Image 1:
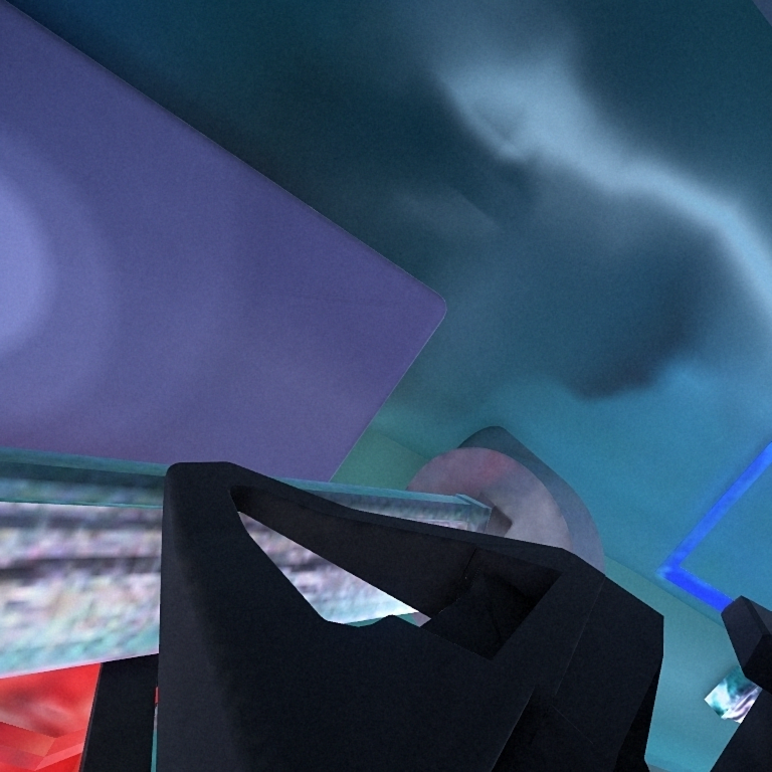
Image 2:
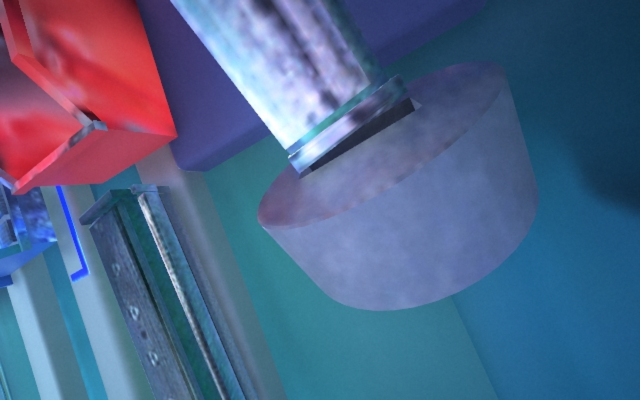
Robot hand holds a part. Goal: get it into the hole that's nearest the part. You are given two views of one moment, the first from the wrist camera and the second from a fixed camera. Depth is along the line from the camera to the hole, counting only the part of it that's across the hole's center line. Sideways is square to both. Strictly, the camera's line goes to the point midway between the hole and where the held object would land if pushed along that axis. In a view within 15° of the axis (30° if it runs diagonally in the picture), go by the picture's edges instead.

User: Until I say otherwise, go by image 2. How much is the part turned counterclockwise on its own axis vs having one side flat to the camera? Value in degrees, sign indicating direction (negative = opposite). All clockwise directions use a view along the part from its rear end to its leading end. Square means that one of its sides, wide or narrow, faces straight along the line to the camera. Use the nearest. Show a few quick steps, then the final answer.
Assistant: Across its leading end, its midline runs from (299, 170) to (399, 94)
Square to the camera, that would run from (299, 168) to (403, 93)
So it's rolled about 10° counterclockwise
Final answer: 10
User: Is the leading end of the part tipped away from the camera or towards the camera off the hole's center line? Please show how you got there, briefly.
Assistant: If it were straight, the part would be seen about 77° from end-on
It's seen about 83° from end-on
Its rear end leans 83 - 77 = 6° away from the camera, so its leading end points towards the camera
Final answer: towards
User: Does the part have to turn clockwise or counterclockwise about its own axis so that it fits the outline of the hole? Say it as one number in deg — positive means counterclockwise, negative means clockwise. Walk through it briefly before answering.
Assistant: Across its leading end, its midline runs from (299, 170) to (399, 94)
Matched to the hole, that would run from (301, 166) to (405, 93)
So it's rolled about 18° counterclockwise
Final answer: -18
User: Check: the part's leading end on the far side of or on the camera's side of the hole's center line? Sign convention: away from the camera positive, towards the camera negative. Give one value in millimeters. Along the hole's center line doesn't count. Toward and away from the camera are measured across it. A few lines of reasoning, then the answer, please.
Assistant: Image 2: leading end at (347, 133), hole at (352, 139)
Image 1: leading end at (464, 551), hole at (467, 549)
Let g be the gap along the axis, d the offset away from image 2's camera, and s the offset to the right in image 2
s ≈ -0.4 mm
In image 2 it looks 2.4 mm out along the axis: 0.97 g + 0.25 d = 2.4
In image 1 it looks 0.7 mm across the axis (down is positive): -0.65 d - 0.76 s = 0.7
Solving: g = 2.6 mm, d = -0.6 mm
Final answer: -0.6
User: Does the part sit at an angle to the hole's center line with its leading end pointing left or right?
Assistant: right
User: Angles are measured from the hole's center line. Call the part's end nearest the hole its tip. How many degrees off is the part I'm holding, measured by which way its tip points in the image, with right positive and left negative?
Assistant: 2°
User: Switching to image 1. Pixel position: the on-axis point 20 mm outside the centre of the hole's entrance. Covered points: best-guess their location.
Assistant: (437, 551)
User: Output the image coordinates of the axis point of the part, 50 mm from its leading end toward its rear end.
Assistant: (361, 554)
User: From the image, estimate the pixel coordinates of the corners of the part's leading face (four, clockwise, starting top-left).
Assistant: (464, 494), (493, 509), (464, 613), (437, 590)
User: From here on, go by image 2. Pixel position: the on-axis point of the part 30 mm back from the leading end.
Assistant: (289, 45)
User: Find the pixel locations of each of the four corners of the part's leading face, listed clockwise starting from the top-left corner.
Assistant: (298, 167), (390, 97), (409, 90), (299, 174)
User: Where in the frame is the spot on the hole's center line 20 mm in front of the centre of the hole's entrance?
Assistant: (318, 82)
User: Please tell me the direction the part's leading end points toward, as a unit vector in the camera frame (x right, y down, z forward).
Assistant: [0.59, 0.76, 0.27]
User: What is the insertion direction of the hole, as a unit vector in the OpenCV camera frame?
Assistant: [0.56, 0.74, 0.37]
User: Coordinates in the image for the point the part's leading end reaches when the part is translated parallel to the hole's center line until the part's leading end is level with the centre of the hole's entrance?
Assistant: (352, 140)
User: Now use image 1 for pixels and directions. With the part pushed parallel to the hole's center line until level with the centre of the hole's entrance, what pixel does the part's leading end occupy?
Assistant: (468, 551)
